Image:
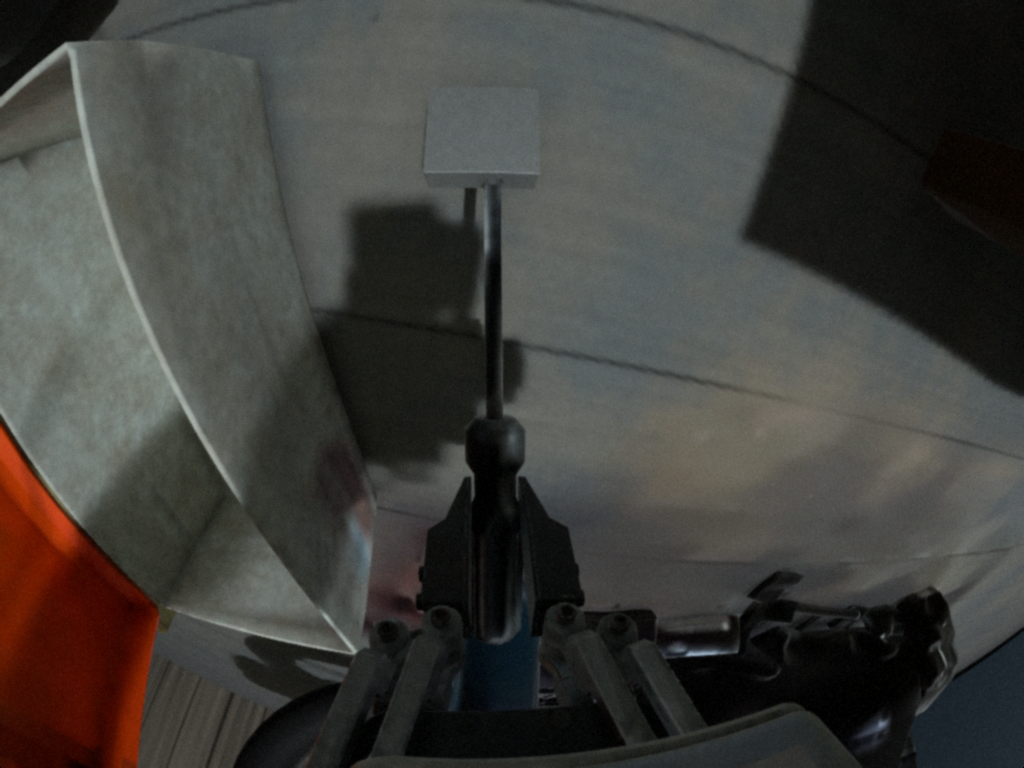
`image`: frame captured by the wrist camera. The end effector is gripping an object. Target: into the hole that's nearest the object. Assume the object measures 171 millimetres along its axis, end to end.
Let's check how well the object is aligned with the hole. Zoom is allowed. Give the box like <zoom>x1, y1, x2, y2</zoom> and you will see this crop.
<zoom>440, 160, 570, 290</zoom>
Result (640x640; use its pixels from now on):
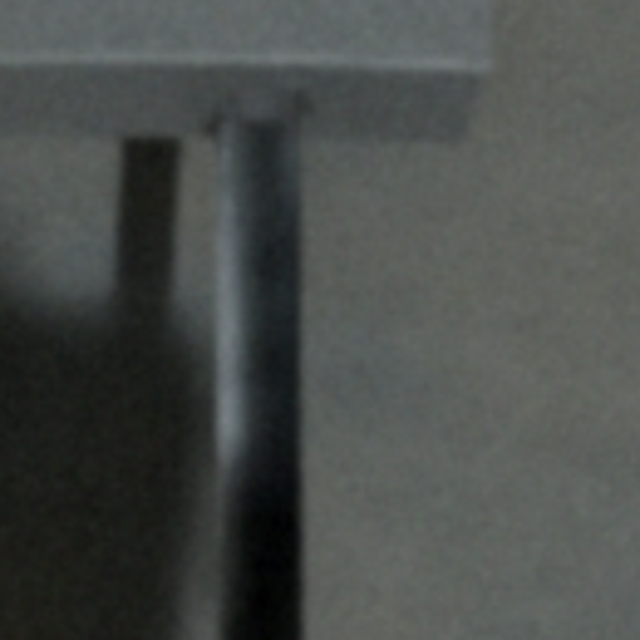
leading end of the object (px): (260, 121)
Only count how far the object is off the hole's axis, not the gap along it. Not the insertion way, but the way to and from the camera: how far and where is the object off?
2 mm too close to the camera
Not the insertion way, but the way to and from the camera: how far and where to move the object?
2 mm farther from the camera
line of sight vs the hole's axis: 69 degrees
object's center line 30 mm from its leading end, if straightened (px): (252, 545)
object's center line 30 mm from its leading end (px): (253, 549)
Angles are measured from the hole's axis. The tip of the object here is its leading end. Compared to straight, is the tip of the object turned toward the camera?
Yes
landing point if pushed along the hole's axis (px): (261, 95)
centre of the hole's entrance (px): (262, 105)
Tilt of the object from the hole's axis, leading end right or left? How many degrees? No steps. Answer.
0 degrees
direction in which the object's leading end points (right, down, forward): [0.01, -0.99, -0.15]
